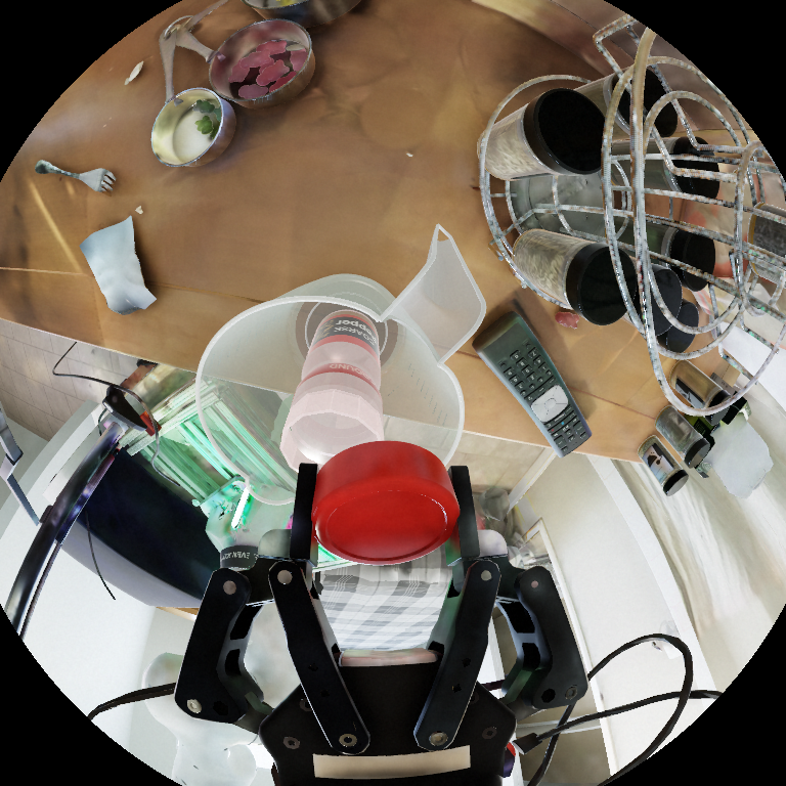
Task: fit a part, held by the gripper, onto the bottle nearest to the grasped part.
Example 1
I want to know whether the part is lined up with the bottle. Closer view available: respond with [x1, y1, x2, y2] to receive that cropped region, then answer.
[230, 320, 520, 610]
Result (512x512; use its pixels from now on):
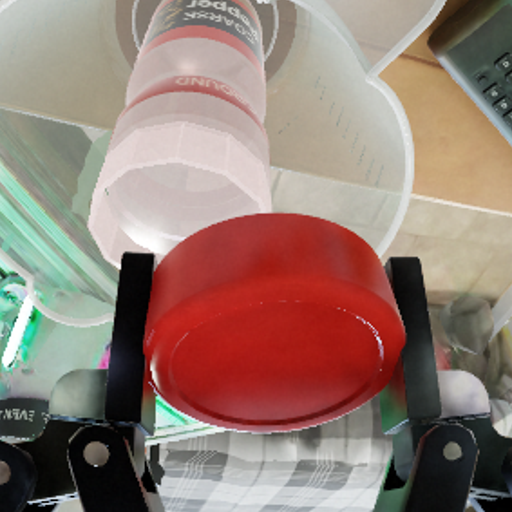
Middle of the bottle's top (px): (178, 233)
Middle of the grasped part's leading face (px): (268, 304)
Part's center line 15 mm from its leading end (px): (273, 355)
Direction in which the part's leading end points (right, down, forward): [-0.10, -0.48, 0.87]
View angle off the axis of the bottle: 45°

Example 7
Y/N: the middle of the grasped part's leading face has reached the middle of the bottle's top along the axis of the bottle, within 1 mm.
No
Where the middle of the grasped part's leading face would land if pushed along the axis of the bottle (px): (265, 235)

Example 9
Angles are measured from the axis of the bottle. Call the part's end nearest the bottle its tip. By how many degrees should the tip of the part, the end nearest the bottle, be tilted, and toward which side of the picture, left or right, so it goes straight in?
2° to the right

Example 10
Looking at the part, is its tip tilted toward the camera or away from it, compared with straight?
away
